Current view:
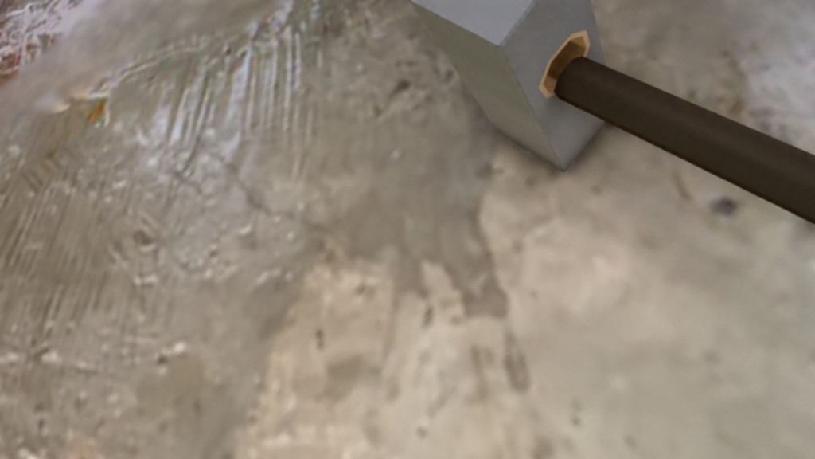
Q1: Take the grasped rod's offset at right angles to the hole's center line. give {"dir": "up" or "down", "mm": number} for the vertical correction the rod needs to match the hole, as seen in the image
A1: {"dir": "up", "mm": 2}

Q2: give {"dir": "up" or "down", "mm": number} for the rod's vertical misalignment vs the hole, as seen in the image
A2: {"dir": "down", "mm": 2}

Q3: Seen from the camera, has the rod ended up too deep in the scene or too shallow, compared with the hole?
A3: Too deep

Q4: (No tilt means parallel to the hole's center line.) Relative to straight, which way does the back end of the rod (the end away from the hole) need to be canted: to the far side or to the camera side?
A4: Far side

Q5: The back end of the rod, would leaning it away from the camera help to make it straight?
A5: Yes

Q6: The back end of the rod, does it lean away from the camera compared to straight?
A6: No

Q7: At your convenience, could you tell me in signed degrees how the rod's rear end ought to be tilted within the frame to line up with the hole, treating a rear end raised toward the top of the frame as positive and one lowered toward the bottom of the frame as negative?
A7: -2.0°

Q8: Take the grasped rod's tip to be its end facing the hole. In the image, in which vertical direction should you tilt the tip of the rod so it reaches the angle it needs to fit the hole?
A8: Up

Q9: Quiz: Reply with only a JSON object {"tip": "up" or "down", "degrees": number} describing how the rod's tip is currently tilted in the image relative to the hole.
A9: {"tip": "down", "degrees": 2.0}
